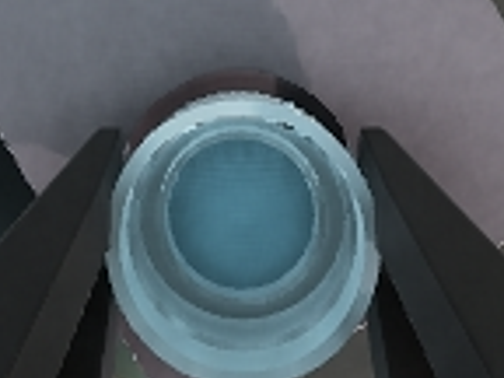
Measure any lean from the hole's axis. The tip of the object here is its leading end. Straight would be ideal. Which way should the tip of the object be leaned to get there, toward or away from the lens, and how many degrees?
Toward the lens, 8°
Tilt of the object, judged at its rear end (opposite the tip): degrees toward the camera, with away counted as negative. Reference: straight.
8°
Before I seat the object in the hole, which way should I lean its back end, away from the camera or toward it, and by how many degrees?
Away from the camera, by 8 degrees.
